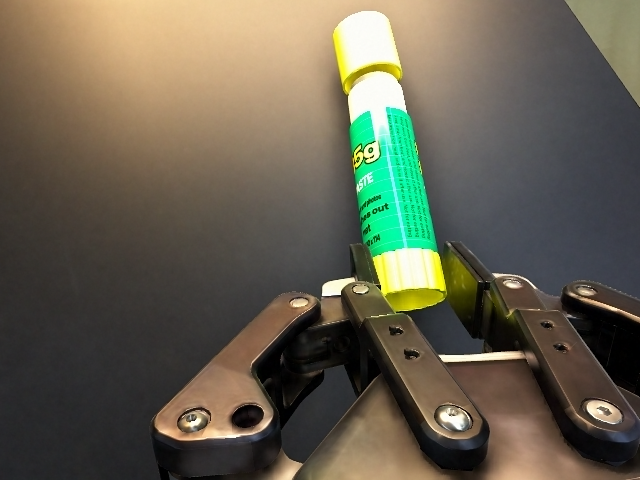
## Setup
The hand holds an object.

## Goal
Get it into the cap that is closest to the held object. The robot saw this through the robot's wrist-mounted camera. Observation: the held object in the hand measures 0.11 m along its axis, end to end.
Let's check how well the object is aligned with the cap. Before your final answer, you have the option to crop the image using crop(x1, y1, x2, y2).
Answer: crop(290, 30, 560, 300)
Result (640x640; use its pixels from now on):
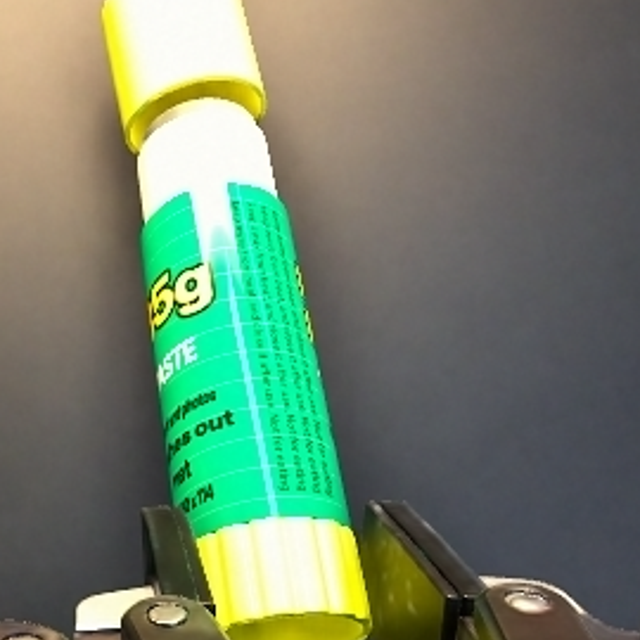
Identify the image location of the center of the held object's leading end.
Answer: (198, 142)
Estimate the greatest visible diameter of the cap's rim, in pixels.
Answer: 135 px
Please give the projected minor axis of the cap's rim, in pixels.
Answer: 73 px
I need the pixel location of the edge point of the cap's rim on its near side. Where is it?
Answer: (186, 84)
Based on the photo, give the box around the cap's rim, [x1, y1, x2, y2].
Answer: [131, 80, 260, 160]
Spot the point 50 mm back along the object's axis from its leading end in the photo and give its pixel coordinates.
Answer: (231, 339)
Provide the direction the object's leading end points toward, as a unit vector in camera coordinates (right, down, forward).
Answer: [-0.07, -0.90, 0.43]
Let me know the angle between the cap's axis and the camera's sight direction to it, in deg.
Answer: 58.1 degrees
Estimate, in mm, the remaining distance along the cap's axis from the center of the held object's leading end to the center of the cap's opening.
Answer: 3.7 mm
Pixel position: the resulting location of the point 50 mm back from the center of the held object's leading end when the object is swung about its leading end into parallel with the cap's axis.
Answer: (248, 360)
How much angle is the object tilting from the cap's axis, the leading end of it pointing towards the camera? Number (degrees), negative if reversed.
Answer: -12.4
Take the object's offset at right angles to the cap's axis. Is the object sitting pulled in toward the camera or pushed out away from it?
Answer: Pushed out away from the camera, 1.5 mm.
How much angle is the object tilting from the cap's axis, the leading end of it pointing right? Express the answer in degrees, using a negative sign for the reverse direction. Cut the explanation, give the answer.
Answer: 2.7
